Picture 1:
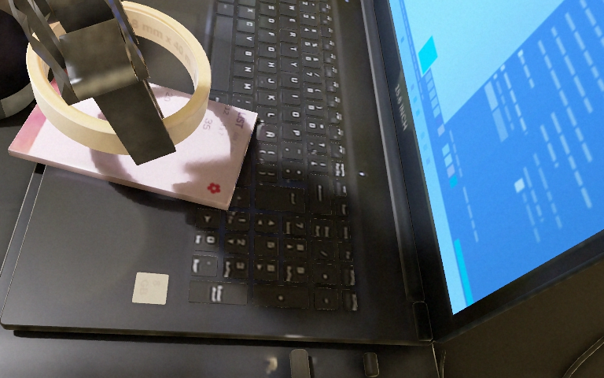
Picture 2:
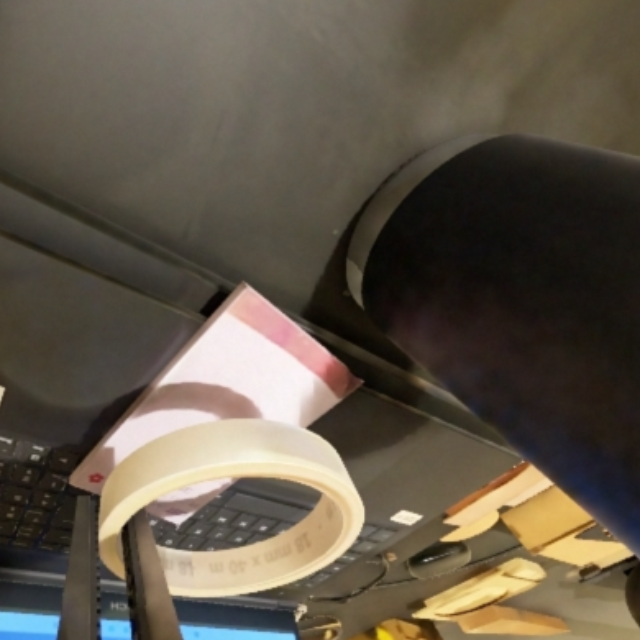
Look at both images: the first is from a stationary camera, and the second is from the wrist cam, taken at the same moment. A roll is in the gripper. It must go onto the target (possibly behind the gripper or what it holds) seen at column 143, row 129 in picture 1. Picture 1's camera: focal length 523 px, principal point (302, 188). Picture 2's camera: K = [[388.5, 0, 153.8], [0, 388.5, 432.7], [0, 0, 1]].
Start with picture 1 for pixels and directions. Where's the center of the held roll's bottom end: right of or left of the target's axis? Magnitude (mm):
10 mm left

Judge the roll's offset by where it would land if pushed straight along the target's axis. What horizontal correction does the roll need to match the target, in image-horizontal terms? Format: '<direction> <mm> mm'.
right 10 mm

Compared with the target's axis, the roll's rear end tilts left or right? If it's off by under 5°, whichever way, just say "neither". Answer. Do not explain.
neither

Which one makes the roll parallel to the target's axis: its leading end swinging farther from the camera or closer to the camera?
closer

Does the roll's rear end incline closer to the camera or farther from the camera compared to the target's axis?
closer

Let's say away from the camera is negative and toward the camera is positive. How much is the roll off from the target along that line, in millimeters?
+8 mm

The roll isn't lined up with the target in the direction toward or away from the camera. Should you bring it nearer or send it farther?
Farther
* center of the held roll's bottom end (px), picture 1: (124, 85)
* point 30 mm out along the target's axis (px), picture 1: (141, 98)
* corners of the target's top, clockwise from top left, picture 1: (65, 58), (258, 112), (230, 208), (4, 149)
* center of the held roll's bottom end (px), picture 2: (218, 502)
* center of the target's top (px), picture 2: (204, 437)
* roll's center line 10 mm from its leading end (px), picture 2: (222, 523)
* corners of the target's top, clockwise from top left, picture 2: (248, 283), (365, 383), (180, 525), (65, 484)
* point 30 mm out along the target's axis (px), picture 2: (217, 482)
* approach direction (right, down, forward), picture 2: [-0.11, -0.69, 0.72]
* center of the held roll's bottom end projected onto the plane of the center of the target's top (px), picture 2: (196, 422)
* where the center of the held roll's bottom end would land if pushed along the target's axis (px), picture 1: (128, 139)
